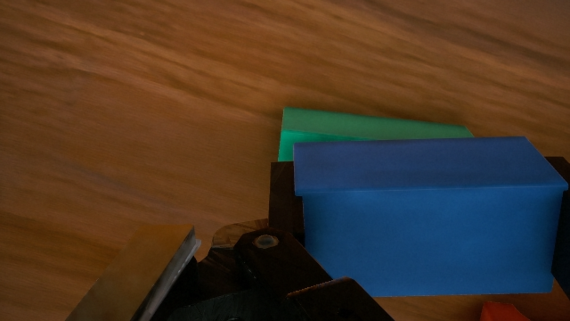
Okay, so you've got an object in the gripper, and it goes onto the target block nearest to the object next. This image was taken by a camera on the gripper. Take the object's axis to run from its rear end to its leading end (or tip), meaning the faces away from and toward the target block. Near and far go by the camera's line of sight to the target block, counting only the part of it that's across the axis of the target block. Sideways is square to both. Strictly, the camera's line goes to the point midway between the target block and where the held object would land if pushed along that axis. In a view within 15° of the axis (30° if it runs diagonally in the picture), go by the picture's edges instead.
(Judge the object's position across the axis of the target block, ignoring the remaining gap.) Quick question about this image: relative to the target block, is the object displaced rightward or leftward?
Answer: It's displaced rightward.

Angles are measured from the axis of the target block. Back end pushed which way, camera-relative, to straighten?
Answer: Toward the camera.

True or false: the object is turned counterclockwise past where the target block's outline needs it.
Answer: True

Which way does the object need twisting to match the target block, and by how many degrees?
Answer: Clockwise, 8°

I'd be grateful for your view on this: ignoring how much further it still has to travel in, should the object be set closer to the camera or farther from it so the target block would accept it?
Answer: farther

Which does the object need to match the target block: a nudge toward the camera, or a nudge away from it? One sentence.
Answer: It needs a nudge away from the camera.

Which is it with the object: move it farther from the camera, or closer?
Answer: Move it farther from the camera, 3.9 mm.
